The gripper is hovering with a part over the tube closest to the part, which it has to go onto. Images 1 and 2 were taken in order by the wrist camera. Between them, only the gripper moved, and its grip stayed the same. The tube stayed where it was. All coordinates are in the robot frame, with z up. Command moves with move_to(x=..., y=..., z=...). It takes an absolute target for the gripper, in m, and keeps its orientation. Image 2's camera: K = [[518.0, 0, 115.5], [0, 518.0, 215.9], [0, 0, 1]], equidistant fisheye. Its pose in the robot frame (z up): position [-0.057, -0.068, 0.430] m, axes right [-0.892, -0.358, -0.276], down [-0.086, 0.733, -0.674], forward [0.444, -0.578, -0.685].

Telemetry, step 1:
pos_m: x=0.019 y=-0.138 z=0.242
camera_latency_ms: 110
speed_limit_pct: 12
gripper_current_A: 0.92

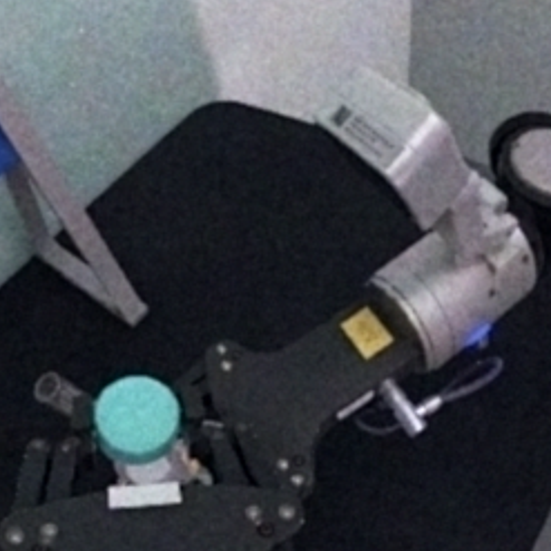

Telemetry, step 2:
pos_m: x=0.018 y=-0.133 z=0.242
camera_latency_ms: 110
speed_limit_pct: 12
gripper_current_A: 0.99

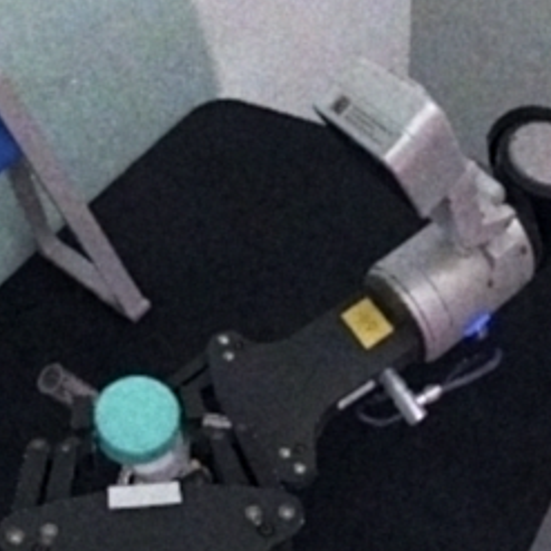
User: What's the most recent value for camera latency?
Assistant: 110 ms
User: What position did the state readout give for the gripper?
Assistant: x=0.018 y=-0.133 z=0.242
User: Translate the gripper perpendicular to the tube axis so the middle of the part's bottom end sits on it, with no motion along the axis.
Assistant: move_to(x=0.021, y=-0.134, z=0.242)
